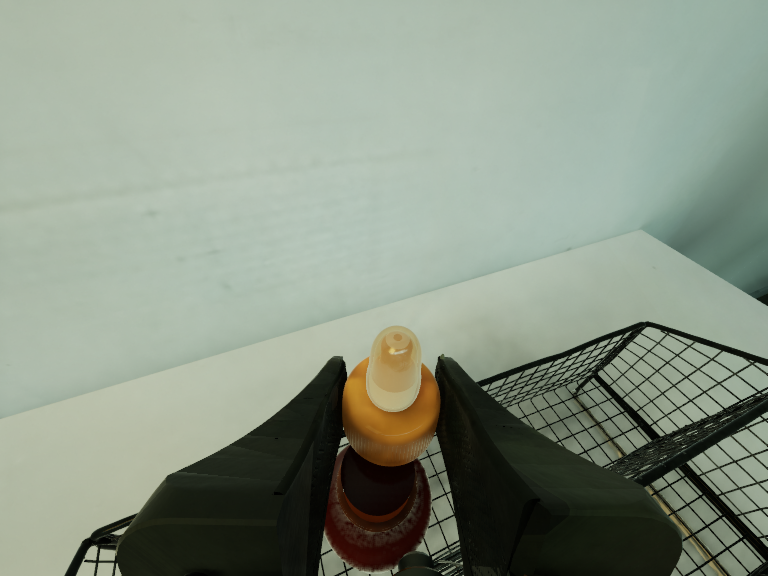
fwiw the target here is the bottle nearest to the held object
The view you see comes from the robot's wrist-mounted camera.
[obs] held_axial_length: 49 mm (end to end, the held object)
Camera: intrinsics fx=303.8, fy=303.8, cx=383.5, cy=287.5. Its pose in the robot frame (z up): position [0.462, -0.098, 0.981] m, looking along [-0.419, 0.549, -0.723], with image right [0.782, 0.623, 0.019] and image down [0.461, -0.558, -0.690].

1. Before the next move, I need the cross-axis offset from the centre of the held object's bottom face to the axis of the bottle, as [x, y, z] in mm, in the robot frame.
[6.7, -14.5, 0.0]

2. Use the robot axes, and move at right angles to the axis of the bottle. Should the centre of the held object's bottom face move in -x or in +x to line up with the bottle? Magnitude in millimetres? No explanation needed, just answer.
6.7 mm +x

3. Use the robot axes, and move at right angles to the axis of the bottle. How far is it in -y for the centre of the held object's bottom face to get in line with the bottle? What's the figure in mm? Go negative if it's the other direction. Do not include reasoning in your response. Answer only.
14.5

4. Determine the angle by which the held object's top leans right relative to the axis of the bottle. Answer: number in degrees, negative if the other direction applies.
0

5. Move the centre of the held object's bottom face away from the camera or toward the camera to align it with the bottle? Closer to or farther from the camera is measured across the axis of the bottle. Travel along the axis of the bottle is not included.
Toward

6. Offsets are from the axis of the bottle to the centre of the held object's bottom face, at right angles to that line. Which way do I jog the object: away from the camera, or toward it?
toward

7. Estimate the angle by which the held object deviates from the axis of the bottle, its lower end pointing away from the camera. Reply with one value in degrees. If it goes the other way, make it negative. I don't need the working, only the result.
-1

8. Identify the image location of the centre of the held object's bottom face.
(389, 414)

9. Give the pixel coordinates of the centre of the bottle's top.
(377, 469)

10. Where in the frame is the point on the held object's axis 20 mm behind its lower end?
(391, 388)

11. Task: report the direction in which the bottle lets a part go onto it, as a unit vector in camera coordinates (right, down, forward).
[-0.02, 0.69, 0.72]

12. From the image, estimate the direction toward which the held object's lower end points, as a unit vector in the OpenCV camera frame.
[-0.02, 0.70, 0.71]

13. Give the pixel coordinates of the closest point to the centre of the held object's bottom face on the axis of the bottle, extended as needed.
(378, 464)

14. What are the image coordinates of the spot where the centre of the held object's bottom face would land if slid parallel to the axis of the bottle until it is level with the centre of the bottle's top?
(388, 421)
